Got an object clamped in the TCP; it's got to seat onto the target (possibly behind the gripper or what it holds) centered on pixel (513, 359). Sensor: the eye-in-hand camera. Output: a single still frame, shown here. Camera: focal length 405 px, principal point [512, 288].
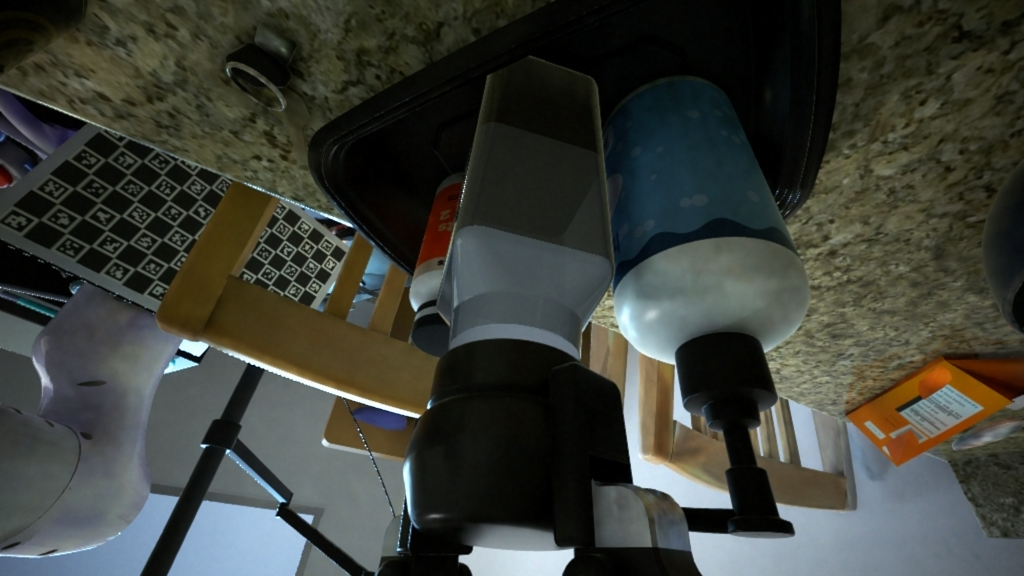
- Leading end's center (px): [512, 378]
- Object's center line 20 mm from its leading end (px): [507, 444]
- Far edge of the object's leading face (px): [509, 409]
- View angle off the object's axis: 63 degrees
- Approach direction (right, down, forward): [0.08, -0.81, 0.58]
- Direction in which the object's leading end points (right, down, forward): [0.08, -0.77, 0.63]
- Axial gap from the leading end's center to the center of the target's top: 6 mm
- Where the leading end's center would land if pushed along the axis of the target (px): [514, 359]
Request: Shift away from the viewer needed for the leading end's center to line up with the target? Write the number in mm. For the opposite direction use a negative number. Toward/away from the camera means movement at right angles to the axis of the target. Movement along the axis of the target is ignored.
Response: 0
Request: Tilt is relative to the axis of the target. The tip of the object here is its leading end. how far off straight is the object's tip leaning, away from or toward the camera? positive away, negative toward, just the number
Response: +4°
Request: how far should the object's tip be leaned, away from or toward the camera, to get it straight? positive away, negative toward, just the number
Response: -4°
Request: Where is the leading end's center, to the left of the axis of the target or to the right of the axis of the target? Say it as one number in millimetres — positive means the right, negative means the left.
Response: 0
